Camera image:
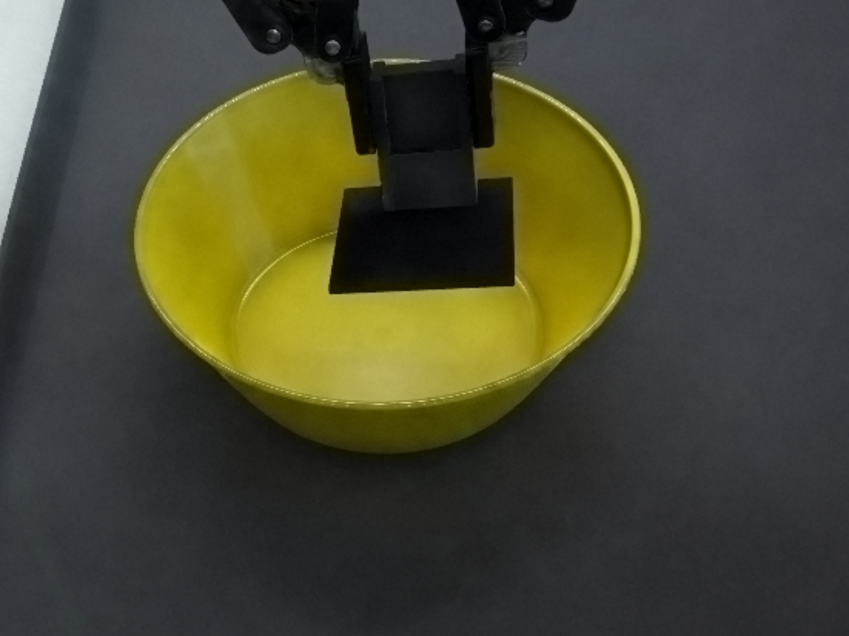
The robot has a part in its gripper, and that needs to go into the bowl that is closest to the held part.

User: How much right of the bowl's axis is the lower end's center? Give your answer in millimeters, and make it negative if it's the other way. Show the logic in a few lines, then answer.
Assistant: Lower end at [424, 244], bowl at [377, 211]
Gap along the axis ≈ 11.8 mm
Pushed straight in, it lands at [424, 268]
Its miss has a component of 46.1 px right
Scale that way ≈ 2.91 px/mm
Offset = 46.1 / 2.91 = 15.8 mm
=> 15.8
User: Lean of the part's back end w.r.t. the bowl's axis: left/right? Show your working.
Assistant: Lower end at [424, 244]
50 mm back along its center line: [410, 108]
If it were straight, that would be at [423, 132]
The difference has a component of 12.0 px left
At about 3.25 px/mm, that's 12.0 / 3.25 = 3.7 mm
Its back end leans asin(3.7 / 50) = 4° that way, so its lower end points right
=> Left
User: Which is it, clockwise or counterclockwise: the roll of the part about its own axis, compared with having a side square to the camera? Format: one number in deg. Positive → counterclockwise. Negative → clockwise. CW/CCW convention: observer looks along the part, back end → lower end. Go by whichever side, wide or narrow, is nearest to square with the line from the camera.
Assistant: -5
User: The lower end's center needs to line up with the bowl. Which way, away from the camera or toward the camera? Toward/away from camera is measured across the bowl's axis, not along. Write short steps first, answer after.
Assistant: Lower end at [424, 244], bowl at [377, 211]
Gap along the axis ≈ 11.8 mm
Pushed straight in, it lands at [424, 268]
Its miss has a component of 57.7 px toward the camera
Scale that way ≈ 2.02 px/mm
Offset = 57.7 / 2.02 = 28.6 mm
=> Away
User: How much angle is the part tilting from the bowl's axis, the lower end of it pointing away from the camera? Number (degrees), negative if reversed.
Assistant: -17
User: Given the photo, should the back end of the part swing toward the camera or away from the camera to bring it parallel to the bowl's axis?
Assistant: Toward
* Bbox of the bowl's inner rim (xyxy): [142, 62, 630, 401]
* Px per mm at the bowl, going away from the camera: 1.9
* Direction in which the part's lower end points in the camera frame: [0.20, 0.86, 0.46]
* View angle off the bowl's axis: 46°
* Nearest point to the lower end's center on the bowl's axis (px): [376, 187]
